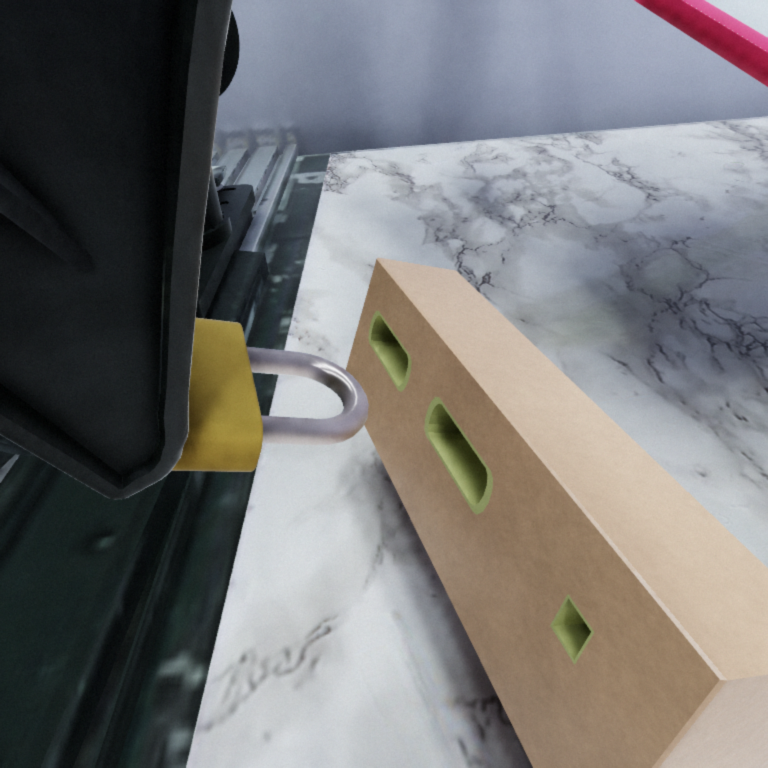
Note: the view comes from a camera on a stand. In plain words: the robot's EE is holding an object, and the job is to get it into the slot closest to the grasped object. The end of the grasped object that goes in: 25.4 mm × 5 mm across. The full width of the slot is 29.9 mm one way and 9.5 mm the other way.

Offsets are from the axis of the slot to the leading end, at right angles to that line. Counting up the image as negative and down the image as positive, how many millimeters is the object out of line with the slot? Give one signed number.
-9.8 mm
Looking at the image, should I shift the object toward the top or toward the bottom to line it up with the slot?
Shift it toward the bottom of the image.
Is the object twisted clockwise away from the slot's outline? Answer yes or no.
Yes
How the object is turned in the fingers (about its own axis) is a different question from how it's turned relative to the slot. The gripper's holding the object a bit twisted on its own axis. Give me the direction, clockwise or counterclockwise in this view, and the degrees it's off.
Clockwise, 7°
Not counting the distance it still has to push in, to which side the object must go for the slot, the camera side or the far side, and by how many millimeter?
To the far side, 5.9 mm.
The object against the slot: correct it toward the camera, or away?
away
